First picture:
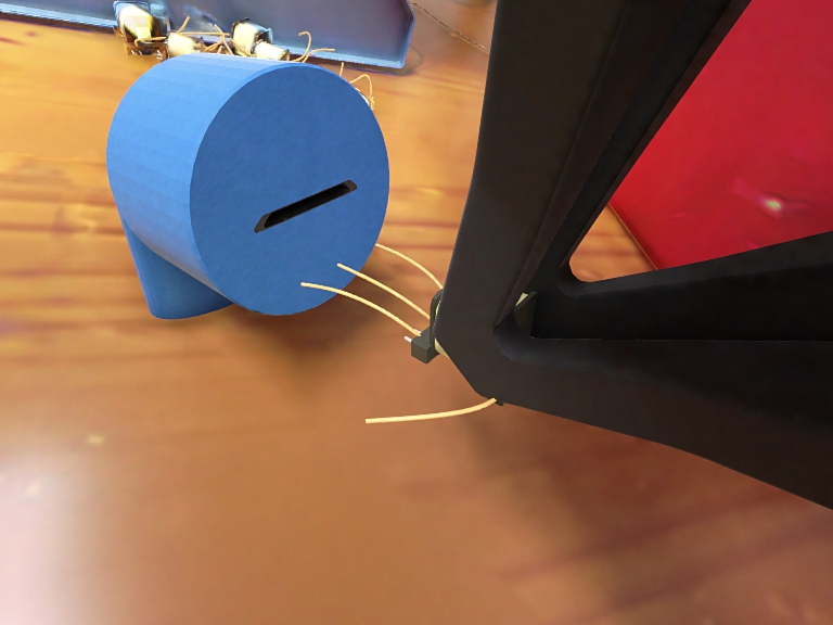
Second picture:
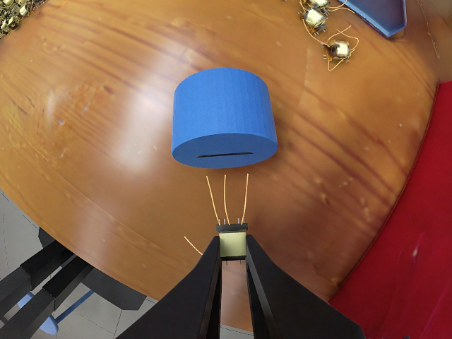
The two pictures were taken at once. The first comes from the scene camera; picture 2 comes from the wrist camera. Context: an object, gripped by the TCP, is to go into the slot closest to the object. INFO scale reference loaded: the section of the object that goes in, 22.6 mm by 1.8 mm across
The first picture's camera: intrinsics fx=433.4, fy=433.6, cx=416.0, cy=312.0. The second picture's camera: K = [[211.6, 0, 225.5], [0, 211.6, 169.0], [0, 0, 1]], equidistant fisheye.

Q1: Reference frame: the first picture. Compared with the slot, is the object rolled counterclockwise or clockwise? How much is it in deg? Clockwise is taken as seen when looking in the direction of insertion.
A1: 1° clockwise
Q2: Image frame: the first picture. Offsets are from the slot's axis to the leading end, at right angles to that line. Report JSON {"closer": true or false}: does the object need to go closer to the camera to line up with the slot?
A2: {"closer": true}
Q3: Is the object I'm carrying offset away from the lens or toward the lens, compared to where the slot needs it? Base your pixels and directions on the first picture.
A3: It's offset away from the lens.
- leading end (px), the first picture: [341, 262]
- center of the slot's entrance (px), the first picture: [309, 203]
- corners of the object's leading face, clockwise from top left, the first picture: [302, 281], [375, 242], [375, 246], [303, 285]
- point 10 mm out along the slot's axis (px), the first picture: [342, 214]
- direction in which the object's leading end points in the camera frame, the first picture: [-0.77, -0.38, 0.51]
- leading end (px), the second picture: [227, 174]
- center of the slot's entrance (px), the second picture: [225, 154]
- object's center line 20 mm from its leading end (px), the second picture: [229, 212]
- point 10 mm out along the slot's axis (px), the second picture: [226, 174]
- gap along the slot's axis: 7.1 mm
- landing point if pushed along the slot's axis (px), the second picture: [226, 161]
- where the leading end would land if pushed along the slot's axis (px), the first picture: [320, 253]
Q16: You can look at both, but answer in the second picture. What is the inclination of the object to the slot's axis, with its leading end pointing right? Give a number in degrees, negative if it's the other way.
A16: 1
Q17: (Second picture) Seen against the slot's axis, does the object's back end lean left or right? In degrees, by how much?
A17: 1° left
